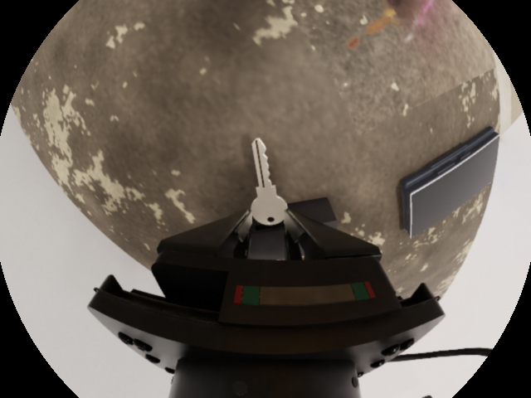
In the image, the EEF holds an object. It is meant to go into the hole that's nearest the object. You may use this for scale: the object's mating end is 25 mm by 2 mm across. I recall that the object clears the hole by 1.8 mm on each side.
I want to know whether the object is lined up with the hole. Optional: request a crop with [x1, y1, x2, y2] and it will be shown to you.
[200, 140, 350, 290]
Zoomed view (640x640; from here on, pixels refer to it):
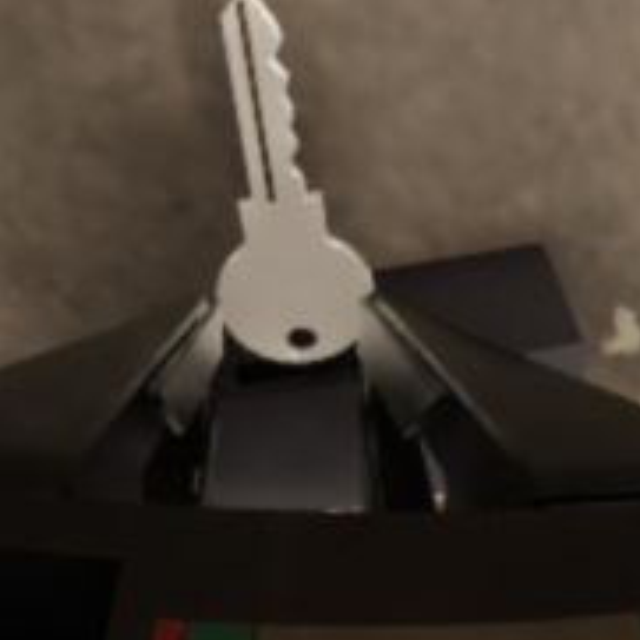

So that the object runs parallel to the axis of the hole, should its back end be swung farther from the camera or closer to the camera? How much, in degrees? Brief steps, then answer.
Leading end at x=306, y=360
50 mm back along its center line: x=257, y=71
If it were straight, that would be at x=235, y=89
The difference has a component of 14.2 px farther from the camera
At about 2.85 px/mm, that's 14.2 / 2.85 = 5.0 mm
Its back end leans asin(5.0 / 50) = 6° that way, so its leading end points closer to the camera
=> Closer, 6 degrees

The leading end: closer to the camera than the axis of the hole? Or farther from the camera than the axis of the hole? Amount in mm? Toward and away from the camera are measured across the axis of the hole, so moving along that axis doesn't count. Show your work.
Leading end at x=306, y=360, hole at x=308, y=365
Gap along the axis ≈ 8.2 mm
Pushed straight in, it lands at x=314, y=393
Its miss has a component of 29.0 px closer to the camera
Scale that way ≈ 3.95 px/mm
Offset = 29.0 / 3.95 = 7.3 mm
=> Closer, 7.3 mm

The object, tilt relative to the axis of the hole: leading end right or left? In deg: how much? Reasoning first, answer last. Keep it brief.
Leading end at x=306, y=360
50 mm back along its center line: x=257, y=71
If it were straight, that would be at x=235, y=89
The difference has a component of 25.9 px right
At about 7.42 px/mm, that's 25.9 / 7.42 = 3.5 mm
Its back end leans asin(3.5 / 50) = 4° that way, so its leading end points left
=> Left, 4 degrees

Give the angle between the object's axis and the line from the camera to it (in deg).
53 degrees

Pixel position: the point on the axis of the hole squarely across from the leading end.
x=300, y=332
